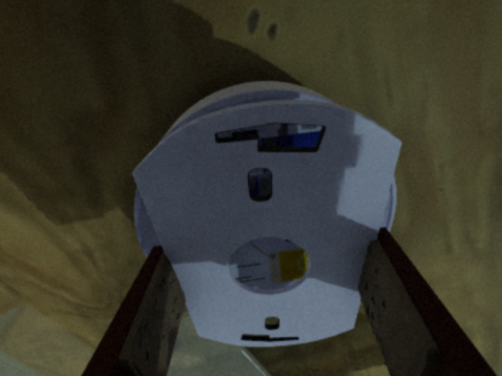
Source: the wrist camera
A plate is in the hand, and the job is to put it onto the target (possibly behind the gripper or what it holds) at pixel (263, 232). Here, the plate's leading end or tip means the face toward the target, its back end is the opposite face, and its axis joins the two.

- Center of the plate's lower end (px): (266, 264)
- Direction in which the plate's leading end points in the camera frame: [0.05, -0.70, 0.71]
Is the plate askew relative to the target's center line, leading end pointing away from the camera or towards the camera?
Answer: Towards
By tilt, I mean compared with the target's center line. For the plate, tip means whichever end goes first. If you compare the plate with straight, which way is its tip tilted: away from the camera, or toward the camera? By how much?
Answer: Toward the camera, 5 degrees
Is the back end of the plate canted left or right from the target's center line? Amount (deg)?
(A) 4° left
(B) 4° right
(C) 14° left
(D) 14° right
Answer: A
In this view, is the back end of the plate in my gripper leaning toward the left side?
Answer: Yes
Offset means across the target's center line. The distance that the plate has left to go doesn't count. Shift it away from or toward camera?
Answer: Away
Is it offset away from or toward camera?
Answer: Toward
